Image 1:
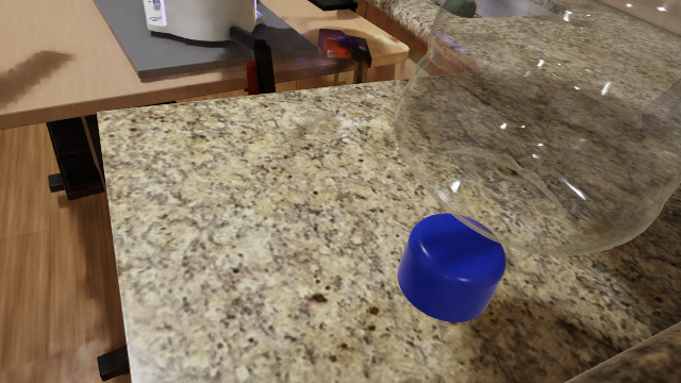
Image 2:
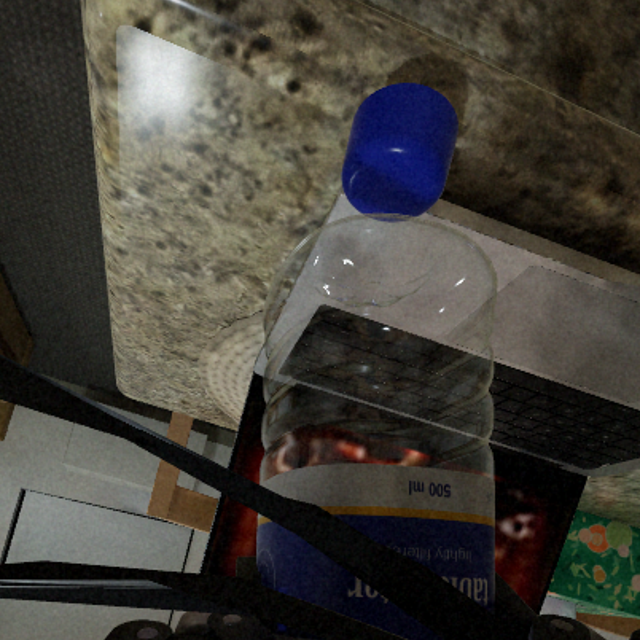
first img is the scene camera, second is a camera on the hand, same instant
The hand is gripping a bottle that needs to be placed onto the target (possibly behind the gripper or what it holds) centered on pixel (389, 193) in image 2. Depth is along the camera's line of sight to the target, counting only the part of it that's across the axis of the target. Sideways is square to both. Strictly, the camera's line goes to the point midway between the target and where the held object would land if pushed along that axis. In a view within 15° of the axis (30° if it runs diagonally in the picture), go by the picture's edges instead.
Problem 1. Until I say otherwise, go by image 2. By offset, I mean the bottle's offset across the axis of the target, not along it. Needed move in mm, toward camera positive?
3.0 mm

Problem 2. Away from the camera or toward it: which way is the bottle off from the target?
away

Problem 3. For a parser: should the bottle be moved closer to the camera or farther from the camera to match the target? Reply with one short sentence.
It should be moved closer to the camera.

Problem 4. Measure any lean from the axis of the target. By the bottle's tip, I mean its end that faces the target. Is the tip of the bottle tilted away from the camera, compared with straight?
No

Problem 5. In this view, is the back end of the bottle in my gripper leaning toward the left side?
No
